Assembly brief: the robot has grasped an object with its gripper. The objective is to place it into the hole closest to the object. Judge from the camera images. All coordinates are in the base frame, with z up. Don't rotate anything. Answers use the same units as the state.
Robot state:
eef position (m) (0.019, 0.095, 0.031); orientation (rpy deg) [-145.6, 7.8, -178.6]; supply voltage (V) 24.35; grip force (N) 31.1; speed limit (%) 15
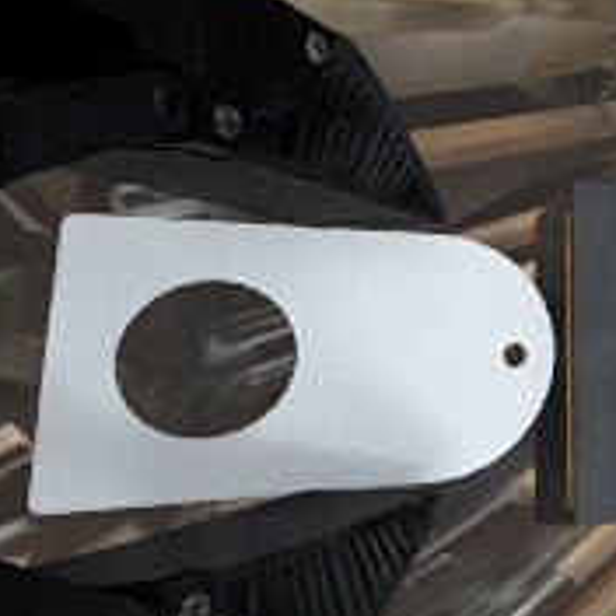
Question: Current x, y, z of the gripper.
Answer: (0.019, 0.095, 0.031)
